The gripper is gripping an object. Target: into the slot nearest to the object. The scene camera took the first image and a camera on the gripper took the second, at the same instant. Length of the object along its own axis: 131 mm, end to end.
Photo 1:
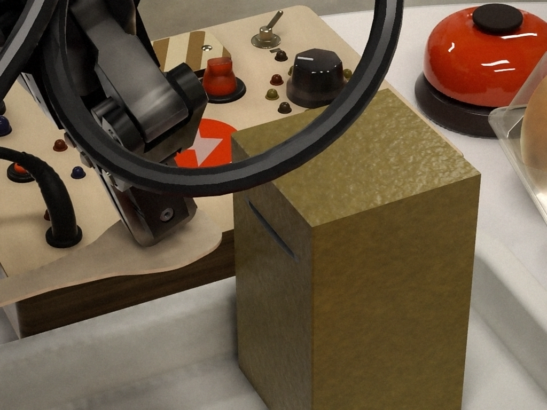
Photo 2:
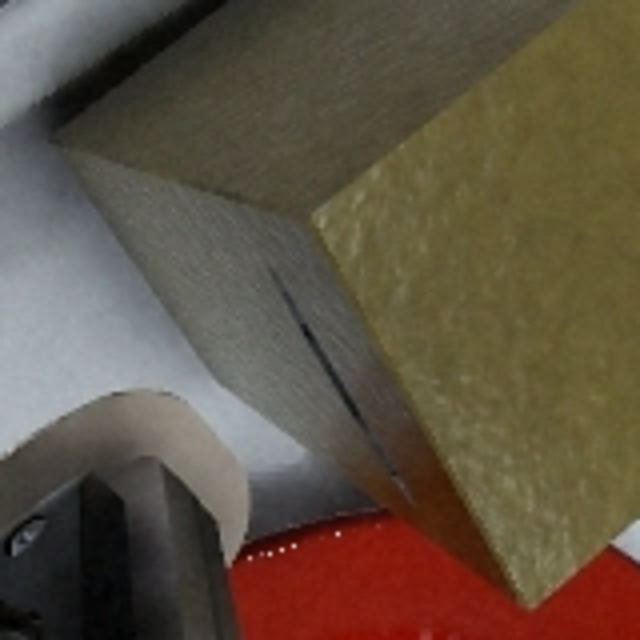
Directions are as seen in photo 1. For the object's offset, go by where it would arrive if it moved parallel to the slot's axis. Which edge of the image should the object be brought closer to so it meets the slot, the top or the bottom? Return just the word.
bottom
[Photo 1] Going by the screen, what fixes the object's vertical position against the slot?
Bring it lower
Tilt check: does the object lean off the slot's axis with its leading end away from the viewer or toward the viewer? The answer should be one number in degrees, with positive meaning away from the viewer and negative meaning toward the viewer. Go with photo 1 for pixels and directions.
4
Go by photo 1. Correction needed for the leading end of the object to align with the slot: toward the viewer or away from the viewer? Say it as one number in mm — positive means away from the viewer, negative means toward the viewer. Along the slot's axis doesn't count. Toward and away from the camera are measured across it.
-5
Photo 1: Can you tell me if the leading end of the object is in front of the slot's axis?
No
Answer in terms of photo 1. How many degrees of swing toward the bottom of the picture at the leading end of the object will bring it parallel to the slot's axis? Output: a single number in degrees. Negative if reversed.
1
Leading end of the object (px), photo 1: (213, 222)
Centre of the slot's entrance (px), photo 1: (271, 231)
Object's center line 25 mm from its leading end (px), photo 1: (142, 244)
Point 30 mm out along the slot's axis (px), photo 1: (185, 257)
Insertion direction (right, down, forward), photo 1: [0.89, -0.27, 0.36]
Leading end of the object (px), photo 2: (215, 435)
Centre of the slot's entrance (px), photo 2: (344, 395)
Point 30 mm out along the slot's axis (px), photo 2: (155, 549)
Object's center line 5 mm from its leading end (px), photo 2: (184, 464)
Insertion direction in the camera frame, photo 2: [0.77, -0.63, 0.09]
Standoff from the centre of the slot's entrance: 16 mm
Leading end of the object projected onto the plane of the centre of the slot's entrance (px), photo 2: (324, 347)
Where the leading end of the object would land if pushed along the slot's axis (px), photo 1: (258, 208)
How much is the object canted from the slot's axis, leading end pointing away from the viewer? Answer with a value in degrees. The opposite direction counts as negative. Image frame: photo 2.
0
